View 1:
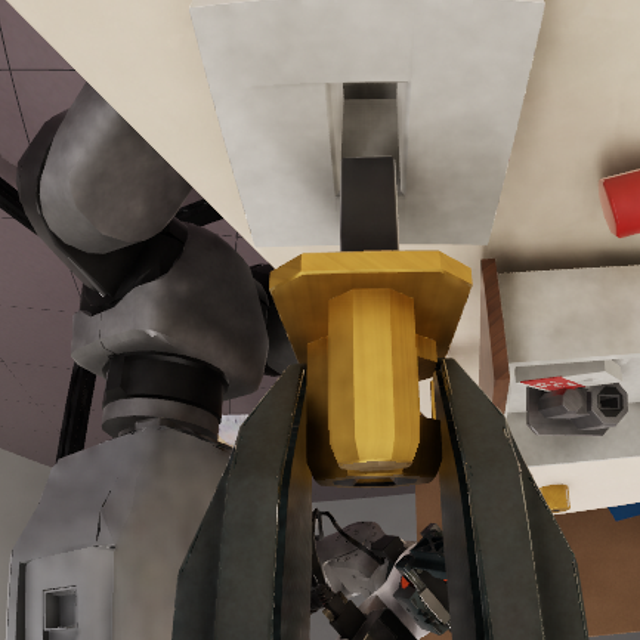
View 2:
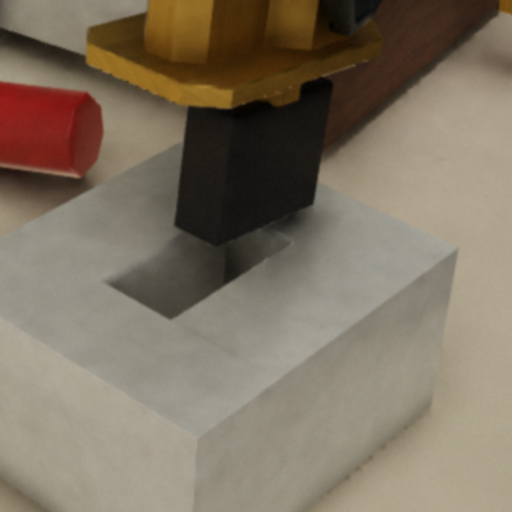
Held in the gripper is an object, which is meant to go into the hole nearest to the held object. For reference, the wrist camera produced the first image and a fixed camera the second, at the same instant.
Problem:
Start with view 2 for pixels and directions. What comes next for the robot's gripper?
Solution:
Tilt the object's back end 4° to the left and 6° nearer to the camera, pivoting on its leading end. Move the object 6.7 mm to the left and 7.8 mm nearer to the camera. Then push it straight in.

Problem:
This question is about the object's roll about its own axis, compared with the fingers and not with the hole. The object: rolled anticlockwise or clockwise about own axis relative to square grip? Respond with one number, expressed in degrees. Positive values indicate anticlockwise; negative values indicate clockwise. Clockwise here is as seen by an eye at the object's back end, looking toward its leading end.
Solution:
-1
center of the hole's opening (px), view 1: (369, 144)
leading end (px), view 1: (368, 193)
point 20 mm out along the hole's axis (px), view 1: (369, 224)
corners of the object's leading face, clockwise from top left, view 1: (340, 153), (395, 152), (391, 225), (345, 226)
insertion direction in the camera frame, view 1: [-0.01, -0.90, 0.43]
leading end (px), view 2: (244, 217)
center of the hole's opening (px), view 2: (201, 259)
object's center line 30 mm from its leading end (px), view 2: (268, 45)
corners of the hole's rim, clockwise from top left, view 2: (105, 280), (227, 207), (292, 239), (171, 318)
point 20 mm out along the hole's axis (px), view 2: (206, 152)
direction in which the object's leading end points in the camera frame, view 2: [-0.10, 0.87, 0.48]
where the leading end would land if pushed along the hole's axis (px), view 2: (243, 235)
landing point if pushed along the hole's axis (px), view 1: (368, 180)
